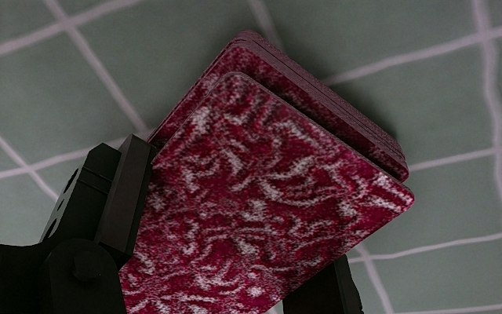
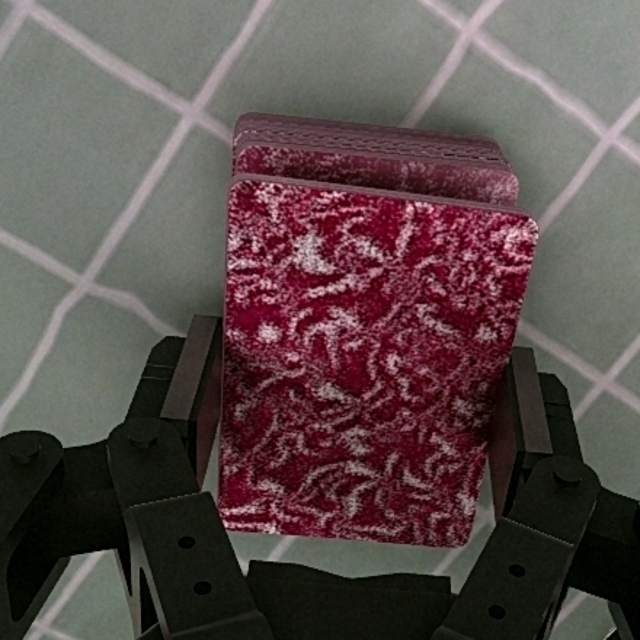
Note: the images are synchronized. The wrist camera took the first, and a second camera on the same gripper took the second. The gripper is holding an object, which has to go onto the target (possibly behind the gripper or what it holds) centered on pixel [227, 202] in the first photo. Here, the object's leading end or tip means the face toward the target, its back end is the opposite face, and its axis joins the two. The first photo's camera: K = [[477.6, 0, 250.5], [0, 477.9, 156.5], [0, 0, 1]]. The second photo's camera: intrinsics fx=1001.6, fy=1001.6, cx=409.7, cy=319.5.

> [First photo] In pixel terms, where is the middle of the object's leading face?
(221, 239)
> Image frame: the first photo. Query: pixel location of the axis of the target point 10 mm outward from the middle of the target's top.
(222, 229)
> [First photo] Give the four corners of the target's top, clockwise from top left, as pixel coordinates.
(237, 36), (417, 172), (222, 300), (75, 226)
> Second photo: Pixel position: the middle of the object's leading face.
(361, 376)
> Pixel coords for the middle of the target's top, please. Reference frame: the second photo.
(360, 347)
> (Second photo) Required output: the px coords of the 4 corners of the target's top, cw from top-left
(235, 140), (523, 167), (463, 518), (218, 504)
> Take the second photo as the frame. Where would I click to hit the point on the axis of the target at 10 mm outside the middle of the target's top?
(361, 369)
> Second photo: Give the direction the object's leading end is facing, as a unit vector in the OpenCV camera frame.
[0.00, -0.54, 0.84]
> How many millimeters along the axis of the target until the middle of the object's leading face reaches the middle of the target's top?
13.4 mm
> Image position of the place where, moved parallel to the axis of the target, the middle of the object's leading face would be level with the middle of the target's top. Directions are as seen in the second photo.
(359, 347)
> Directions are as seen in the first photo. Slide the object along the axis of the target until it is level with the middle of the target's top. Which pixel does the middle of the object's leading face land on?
(228, 202)
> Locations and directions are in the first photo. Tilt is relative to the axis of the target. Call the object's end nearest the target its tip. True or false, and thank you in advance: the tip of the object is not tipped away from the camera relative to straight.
False
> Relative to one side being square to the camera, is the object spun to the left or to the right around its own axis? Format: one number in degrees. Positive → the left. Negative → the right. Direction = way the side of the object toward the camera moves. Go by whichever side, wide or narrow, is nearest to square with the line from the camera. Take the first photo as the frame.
-35
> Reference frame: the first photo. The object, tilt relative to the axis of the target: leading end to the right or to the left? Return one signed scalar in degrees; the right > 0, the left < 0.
-7
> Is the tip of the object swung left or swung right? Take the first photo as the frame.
It's swung left.
